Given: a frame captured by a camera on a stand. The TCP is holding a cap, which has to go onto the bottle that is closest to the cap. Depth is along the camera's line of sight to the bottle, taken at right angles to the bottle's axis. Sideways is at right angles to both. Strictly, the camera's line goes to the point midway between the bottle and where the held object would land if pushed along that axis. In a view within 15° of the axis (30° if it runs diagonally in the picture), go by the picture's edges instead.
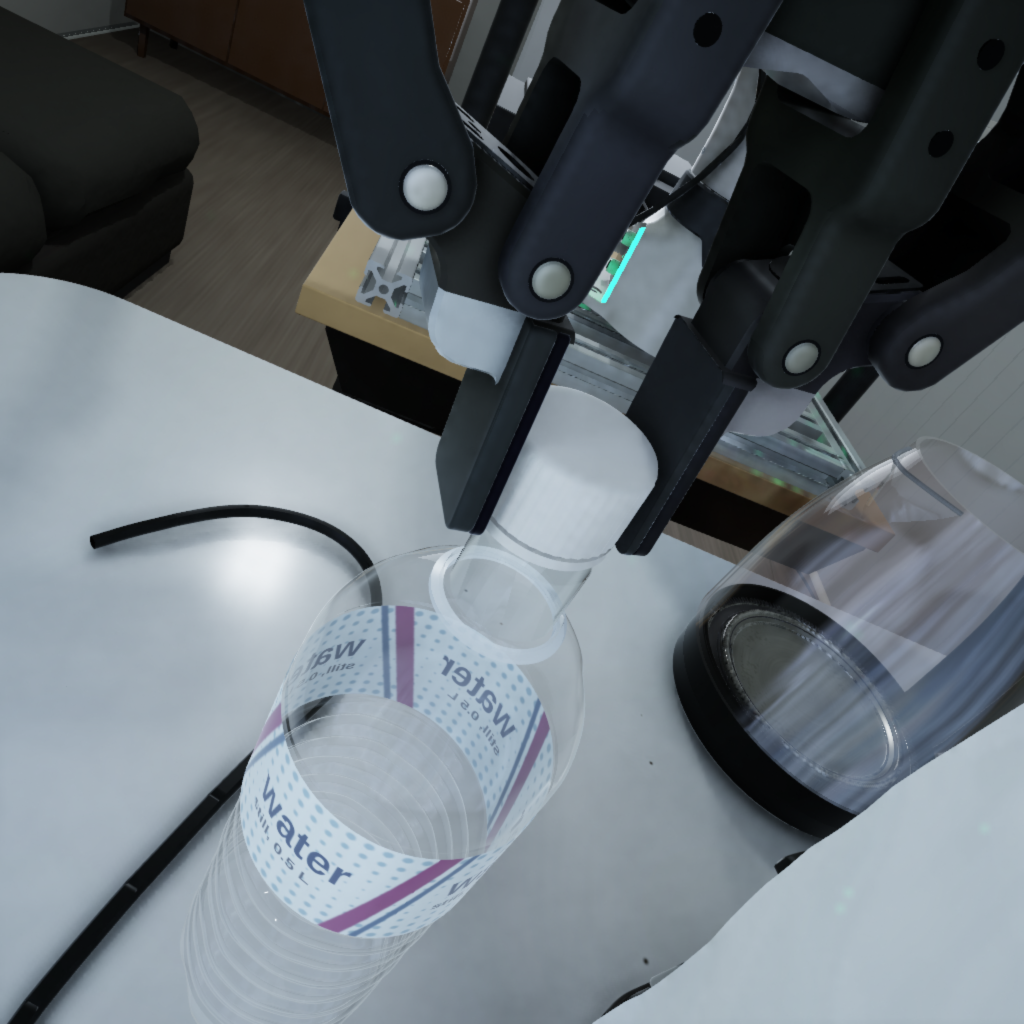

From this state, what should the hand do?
Swing the cap's rear end 5° further from the camera, pivoting on its bottom. Shift the cap 2.0 mm to the right and 1.4 mm nearer to the camera. Then push it straight on.

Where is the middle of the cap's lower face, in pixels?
[543, 510]

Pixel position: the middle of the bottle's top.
[538, 538]

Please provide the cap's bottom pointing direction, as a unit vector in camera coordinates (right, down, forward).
[-0.37, 0.68, 0.63]

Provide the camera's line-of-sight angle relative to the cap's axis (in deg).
52

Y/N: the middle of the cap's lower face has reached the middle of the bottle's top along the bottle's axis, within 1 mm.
no

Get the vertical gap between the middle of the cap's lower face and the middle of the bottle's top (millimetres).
4.6

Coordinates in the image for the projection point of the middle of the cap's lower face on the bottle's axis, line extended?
[550, 520]

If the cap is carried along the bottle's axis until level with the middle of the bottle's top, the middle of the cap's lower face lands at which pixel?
[531, 529]
